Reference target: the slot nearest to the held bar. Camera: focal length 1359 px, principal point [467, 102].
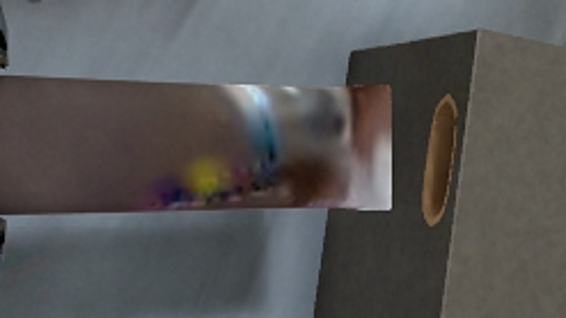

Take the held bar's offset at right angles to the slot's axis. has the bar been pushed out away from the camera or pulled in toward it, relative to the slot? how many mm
pulled in toward the camera, 15 mm

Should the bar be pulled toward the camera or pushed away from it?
pushed

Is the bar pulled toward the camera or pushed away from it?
pulled

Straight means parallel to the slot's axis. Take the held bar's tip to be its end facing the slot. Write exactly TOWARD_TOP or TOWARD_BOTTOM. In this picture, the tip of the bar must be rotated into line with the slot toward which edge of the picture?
TOWARD_BOTTOM

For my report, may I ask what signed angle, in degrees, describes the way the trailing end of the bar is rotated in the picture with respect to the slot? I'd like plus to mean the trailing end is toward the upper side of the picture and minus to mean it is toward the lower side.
-7°

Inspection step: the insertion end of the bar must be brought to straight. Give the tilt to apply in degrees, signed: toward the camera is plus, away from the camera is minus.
10°

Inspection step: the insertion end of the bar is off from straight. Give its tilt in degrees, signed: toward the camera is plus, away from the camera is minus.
-10°

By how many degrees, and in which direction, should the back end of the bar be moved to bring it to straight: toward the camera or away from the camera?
10°, away from the camera
